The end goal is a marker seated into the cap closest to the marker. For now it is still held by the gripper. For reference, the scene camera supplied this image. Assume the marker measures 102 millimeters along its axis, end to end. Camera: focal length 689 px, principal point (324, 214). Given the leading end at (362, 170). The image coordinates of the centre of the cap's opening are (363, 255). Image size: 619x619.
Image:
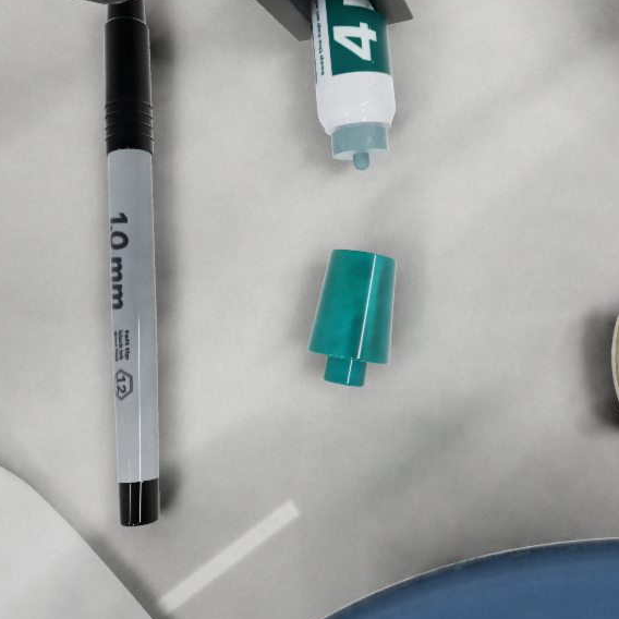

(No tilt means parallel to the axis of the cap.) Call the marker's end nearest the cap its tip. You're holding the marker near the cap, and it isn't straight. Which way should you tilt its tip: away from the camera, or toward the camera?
toward
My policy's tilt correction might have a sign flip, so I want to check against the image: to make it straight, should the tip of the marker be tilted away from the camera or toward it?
The tip should be tilted toward the camera.
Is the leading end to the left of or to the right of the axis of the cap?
Left
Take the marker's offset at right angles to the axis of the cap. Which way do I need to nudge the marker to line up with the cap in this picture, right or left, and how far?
Right, 3 mm
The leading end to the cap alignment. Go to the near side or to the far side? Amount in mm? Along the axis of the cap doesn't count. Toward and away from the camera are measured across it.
3 mm to the far side
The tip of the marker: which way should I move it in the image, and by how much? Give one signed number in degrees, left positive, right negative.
14°
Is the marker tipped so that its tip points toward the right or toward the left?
Its tip points toward the right.
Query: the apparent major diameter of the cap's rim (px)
60
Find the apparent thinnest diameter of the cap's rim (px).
7
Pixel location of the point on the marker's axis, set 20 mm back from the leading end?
(354, 83)
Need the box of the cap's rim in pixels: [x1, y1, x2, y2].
[333, 249, 393, 261]
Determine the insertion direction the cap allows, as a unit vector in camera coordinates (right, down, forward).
[-0.16, 0.97, -0.17]
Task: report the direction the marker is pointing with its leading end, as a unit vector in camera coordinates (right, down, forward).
[0.09, 0.99, -0.10]
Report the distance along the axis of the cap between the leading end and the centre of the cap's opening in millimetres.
18 mm
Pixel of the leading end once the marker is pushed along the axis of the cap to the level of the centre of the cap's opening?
(349, 251)
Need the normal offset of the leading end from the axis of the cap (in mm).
4
